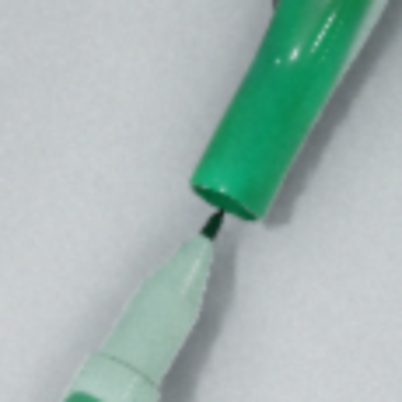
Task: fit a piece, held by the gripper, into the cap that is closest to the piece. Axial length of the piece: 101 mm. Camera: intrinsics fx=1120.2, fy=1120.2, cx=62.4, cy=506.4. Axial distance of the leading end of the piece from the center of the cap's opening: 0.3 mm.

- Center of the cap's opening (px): (224, 203)
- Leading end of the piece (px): (224, 207)
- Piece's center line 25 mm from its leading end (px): (123, 376)
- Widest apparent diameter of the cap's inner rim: 72 px
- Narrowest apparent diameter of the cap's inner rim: 14 px
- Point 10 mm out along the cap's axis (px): (186, 277)
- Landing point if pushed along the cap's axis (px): (225, 205)
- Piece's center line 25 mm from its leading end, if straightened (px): (132, 387)

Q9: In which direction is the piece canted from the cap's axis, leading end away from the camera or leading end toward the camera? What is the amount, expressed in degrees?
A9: Away, 13°

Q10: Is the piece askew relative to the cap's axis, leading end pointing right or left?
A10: Right

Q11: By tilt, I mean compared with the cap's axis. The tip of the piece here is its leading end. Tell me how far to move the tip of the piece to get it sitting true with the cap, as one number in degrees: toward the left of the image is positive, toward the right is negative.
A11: 4°

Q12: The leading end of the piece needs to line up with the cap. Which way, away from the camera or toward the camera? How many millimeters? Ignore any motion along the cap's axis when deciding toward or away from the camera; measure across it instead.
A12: Unclear from this view: probably between 7 mm toward and 3 mm away. A closer look or another angle would help.
